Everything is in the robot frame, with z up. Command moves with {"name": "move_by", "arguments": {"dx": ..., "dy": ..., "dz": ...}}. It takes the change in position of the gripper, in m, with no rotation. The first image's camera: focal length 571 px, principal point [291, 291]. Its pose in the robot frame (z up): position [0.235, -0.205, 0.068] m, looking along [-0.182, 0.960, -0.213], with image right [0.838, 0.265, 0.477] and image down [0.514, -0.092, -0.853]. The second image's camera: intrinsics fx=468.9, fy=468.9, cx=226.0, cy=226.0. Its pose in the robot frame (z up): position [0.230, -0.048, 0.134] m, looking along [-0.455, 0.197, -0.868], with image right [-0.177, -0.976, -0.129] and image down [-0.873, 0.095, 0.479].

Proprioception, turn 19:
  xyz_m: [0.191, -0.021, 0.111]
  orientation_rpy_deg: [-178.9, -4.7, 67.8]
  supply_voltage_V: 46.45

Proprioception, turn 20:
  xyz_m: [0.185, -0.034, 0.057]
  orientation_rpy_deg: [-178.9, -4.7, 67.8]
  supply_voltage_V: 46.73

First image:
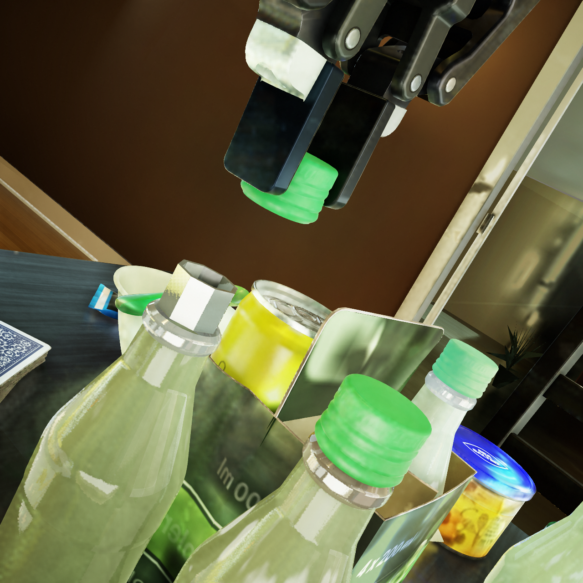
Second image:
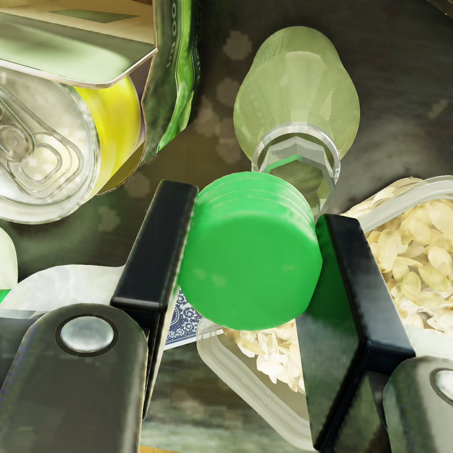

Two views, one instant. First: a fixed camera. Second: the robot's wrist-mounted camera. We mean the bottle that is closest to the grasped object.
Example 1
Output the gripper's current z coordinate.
0.057 m
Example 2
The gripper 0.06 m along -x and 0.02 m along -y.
{"name": "move_by", "arguments": {"dx": -0.060, "dy": -0.020, "dz": 0.000}}
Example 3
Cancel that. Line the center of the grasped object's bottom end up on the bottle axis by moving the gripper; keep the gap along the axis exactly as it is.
{"name": "move_by", "arguments": {"dx": -0.006, "dy": -0.009, "dz": 0.000}}
